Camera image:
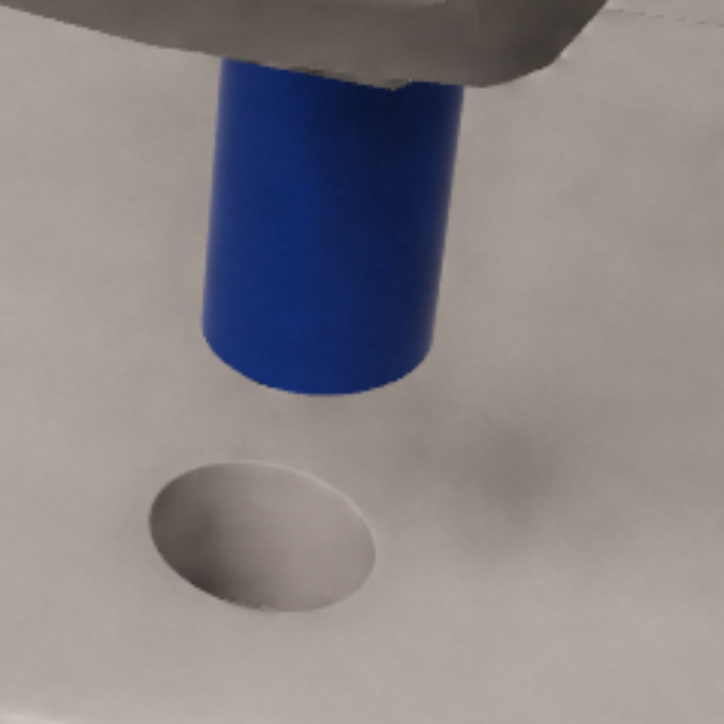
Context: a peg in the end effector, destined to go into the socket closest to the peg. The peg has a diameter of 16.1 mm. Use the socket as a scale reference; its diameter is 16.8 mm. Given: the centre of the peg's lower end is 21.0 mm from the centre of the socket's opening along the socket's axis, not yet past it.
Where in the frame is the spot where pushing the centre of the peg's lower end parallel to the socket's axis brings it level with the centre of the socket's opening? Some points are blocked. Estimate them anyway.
(260, 558)
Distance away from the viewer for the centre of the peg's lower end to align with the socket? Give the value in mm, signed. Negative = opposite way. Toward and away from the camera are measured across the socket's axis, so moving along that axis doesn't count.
+2.9
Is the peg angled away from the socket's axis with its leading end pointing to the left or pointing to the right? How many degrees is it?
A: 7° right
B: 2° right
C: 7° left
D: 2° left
A
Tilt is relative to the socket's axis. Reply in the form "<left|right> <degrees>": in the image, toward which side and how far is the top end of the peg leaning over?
left 7
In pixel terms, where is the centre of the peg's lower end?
(316, 331)
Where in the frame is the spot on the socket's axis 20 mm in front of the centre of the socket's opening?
(316, 317)
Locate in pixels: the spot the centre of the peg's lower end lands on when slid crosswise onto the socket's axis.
(319, 306)
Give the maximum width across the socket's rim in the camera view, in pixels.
228 px
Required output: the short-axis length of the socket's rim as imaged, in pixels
143 px
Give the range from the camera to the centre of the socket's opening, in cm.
27.8 cm
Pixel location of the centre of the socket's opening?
(263, 533)
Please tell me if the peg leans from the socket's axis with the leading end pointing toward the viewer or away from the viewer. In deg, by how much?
0°
